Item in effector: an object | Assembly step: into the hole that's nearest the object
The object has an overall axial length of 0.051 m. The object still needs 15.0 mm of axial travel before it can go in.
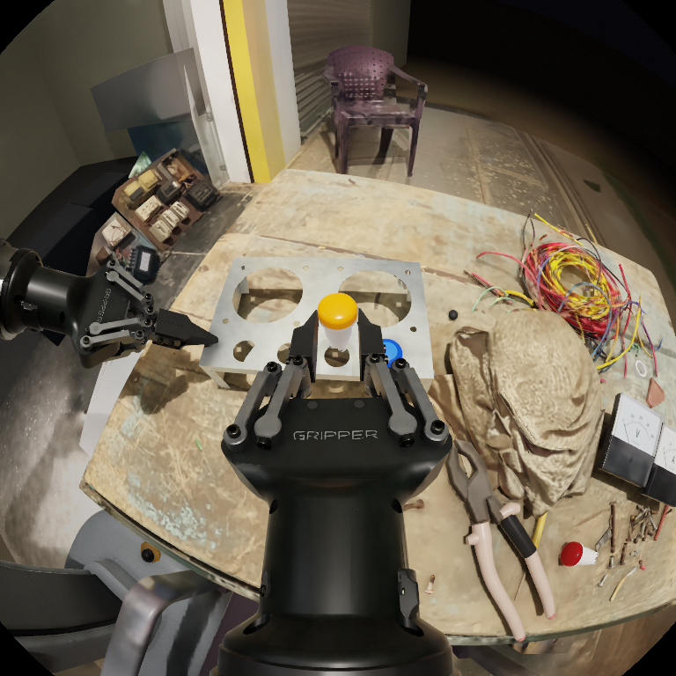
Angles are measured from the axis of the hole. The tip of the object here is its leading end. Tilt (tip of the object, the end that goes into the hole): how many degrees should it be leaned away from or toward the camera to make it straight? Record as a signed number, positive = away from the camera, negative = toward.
2°
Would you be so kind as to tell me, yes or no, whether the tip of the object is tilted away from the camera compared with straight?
No
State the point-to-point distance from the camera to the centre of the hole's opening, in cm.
25.6 cm
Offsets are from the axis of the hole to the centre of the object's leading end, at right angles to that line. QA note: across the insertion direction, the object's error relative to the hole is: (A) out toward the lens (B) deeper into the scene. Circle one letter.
B
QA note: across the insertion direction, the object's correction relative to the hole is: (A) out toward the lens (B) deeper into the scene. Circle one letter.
A
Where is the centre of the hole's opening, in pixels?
(336, 355)
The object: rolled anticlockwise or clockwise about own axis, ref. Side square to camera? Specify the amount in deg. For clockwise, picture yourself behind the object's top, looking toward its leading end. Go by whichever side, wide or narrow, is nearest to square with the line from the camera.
24 degrees clockwise
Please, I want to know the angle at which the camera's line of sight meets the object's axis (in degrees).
32
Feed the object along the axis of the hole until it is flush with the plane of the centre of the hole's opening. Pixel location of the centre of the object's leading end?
(338, 353)
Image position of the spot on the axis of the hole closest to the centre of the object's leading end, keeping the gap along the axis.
(336, 347)
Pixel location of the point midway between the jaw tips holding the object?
(337, 309)
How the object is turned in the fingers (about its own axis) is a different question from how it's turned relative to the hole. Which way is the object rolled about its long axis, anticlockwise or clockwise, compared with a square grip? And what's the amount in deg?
23 degrees clockwise
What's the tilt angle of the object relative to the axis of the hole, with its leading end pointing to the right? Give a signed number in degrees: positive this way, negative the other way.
1
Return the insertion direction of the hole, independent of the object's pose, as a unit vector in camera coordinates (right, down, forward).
[0.01, 0.52, 0.86]
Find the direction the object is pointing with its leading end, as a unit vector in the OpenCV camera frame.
[0.02, 0.55, 0.84]
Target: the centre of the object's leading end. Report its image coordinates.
(338, 344)
